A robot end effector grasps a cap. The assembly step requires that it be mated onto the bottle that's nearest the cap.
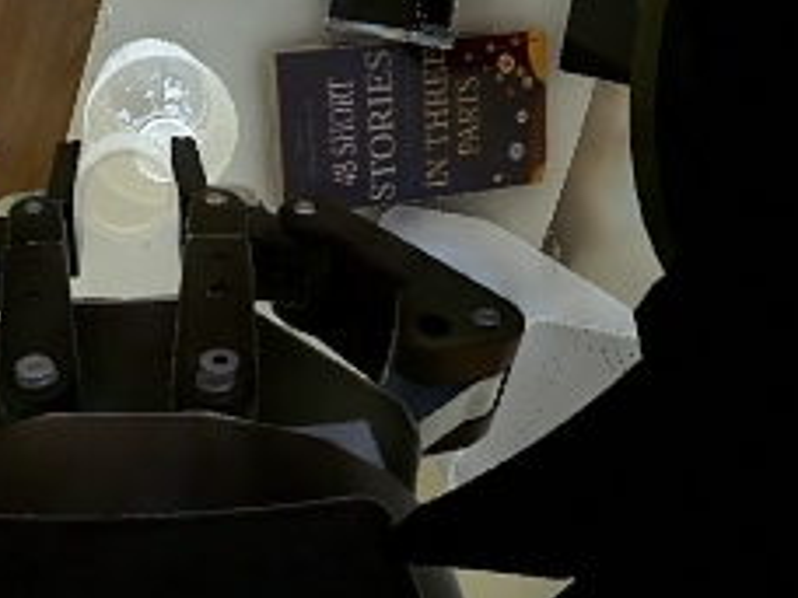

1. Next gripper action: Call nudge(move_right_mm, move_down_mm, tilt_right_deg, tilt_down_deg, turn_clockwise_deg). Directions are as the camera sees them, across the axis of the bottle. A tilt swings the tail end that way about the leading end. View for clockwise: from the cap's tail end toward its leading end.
nudge(13.9, 3.0, 0, -4, 0)
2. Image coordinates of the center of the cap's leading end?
(126, 180)
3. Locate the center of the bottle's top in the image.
(167, 152)
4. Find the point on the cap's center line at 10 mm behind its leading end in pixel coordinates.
(126, 193)
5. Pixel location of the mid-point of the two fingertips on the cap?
(126, 172)
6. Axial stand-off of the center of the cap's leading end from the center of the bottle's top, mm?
Hard to tell when looking along the axis: roughly 46 to 71 mm. A side view would settle it.
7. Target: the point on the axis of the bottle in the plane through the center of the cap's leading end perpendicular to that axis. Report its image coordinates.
(177, 191)
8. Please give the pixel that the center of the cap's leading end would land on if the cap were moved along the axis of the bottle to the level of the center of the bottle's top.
(126, 143)
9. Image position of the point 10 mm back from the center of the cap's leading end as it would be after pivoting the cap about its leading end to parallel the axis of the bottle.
(126, 190)
